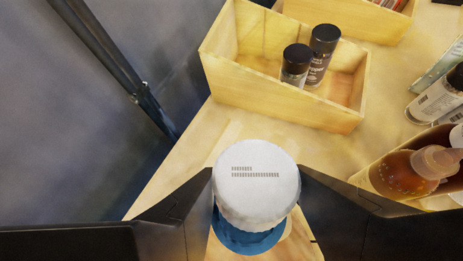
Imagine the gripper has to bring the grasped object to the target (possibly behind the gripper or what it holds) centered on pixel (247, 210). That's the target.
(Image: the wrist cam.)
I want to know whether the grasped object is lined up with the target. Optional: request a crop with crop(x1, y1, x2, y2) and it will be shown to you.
crop(160, 71, 350, 261)
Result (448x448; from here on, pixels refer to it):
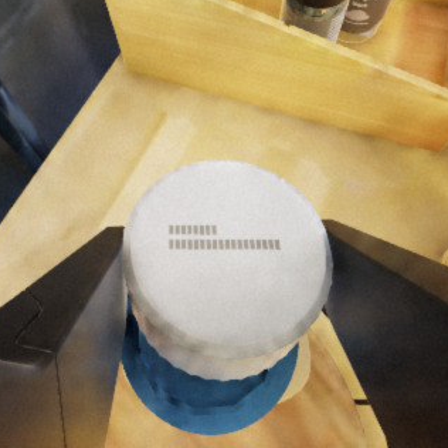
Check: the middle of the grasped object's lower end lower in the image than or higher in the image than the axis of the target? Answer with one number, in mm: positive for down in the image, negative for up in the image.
-9.3
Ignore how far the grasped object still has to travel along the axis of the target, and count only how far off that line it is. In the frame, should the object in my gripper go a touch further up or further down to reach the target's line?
down
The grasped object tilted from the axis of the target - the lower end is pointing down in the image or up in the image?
Down
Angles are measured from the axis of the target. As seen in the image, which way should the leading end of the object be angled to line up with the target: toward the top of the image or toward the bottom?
top
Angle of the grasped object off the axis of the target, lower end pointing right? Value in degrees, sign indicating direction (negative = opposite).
-6
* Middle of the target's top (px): (206, 329)
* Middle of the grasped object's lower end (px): (217, 283)
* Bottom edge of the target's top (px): (209, 417)
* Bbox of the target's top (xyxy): [132, 253, 282, 416]
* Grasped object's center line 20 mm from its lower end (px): (226, 247)
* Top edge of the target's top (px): (203, 252)
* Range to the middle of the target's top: 12.0 cm
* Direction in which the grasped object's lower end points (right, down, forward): [0.00, 0.60, 0.80]
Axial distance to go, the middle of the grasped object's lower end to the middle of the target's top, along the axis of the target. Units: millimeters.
Hard to tell when looking along the axis: roughly 0 to 13 mm. A look from the side would help.
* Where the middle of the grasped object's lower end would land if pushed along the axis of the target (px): (218, 287)
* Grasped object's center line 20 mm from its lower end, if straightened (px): (216, 265)
